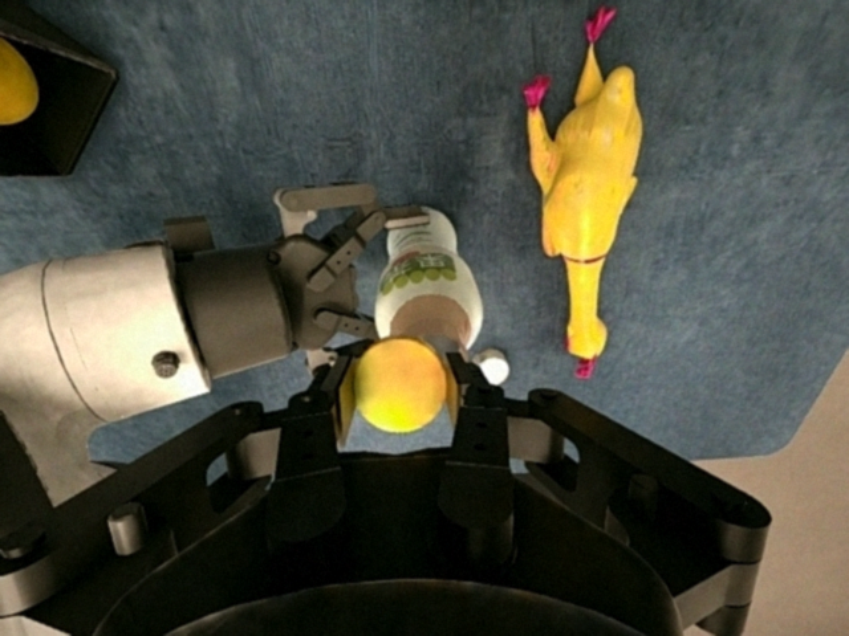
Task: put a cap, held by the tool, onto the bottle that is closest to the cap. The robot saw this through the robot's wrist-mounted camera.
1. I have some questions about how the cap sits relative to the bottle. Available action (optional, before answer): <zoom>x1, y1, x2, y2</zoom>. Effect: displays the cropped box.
<zoom>270, 240, 520, 490</zoom>
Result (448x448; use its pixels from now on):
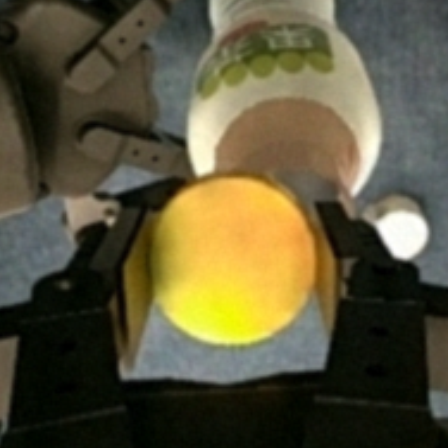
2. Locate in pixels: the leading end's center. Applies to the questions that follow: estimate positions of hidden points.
(233, 246)
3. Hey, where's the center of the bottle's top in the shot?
(292, 219)
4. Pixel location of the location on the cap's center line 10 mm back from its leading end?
(232, 254)
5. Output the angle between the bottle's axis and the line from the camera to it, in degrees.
35°
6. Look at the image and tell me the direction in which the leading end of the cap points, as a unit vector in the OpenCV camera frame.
[-0.05, -0.03, 1.00]
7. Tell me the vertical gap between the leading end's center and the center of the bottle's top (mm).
9.7 mm
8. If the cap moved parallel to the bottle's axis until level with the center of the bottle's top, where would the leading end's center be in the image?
(233, 223)
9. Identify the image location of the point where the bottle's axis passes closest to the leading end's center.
(295, 241)
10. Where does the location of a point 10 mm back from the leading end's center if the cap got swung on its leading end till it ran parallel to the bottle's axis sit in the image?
(233, 272)
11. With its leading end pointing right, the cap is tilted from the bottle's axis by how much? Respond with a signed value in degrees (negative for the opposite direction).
-1
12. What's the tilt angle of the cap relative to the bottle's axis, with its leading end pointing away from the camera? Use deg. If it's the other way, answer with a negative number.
26
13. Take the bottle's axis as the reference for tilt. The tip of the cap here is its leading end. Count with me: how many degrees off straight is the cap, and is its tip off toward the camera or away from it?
26 degrees, away from the camera.
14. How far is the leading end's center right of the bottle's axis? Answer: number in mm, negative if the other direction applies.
-15.5
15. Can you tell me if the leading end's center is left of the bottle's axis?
yes
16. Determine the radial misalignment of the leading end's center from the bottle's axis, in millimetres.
15.5 mm
